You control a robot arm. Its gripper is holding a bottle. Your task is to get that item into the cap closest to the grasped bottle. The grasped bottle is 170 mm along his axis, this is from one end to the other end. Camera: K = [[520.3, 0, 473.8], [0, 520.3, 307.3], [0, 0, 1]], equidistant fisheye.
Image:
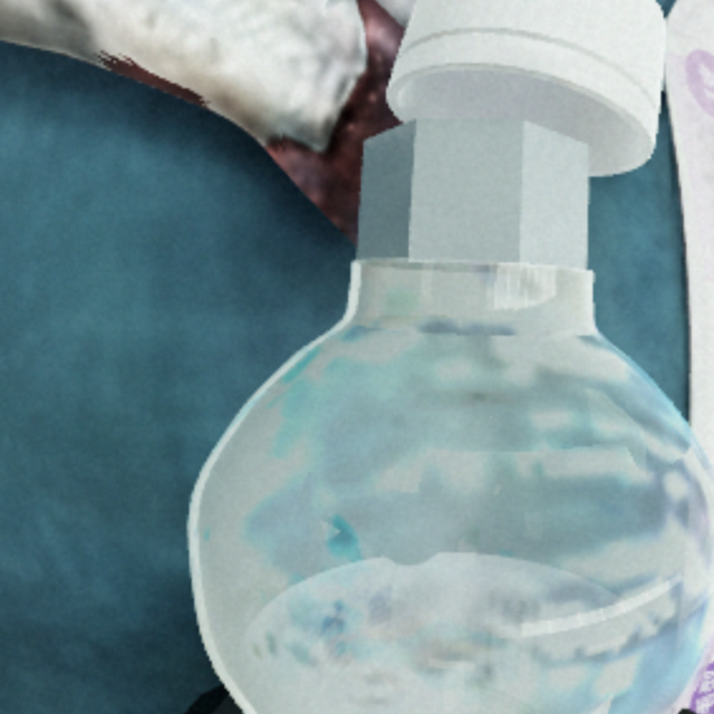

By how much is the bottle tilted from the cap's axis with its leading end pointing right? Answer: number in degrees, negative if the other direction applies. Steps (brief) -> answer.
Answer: Leading end at (477, 152)
50 mm back along its center line: (459, 579)
If it were straight, that would be at (385, 578)
The difference has a component of 73.4 px right
At about 8.4 px/mm, that's 73.4 / 8.4 = 8.7 mm
Its back end leans asin(8.7 / 50) = 10° that way, so its leading end points left
So: -10
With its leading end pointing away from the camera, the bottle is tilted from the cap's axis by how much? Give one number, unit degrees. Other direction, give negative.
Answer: -2
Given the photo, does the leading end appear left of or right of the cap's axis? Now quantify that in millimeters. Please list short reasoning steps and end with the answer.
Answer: Leading end at (477, 152), cap at (518, 130)
Gap along the axis ≈ 3.6 mm
Pushed straight in, it lands at (484, 123)
Its miss has a component of 34.3 px left
Scale that way ≈ 8.96 px/mm
Offset = 34.3 / 8.96 = 3.8 mm
So: 3.8 mm left
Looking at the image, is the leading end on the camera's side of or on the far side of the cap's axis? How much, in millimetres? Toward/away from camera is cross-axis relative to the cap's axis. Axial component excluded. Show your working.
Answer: Leading end at (477, 152), cap at (518, 130)
Gap along the axis ≈ 3.6 mm
Pushed straight in, it lands at (484, 123)
Its miss has a component of 0.5 px away from the camera
Scale that way ≈ 3.15 px/mm
Offset = 0.5 / 3.15 = 0.2 mm
So: 0.2 mm to the far side
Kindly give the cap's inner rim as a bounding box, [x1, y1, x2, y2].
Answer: [397, 69, 641, 173]
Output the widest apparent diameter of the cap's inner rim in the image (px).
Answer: 249
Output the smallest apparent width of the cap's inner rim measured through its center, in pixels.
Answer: 91
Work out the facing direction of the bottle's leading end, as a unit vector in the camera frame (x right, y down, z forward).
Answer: [0.04, -1.00, -0.03]
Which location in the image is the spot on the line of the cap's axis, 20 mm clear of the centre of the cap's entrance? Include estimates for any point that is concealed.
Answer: (479, 305)
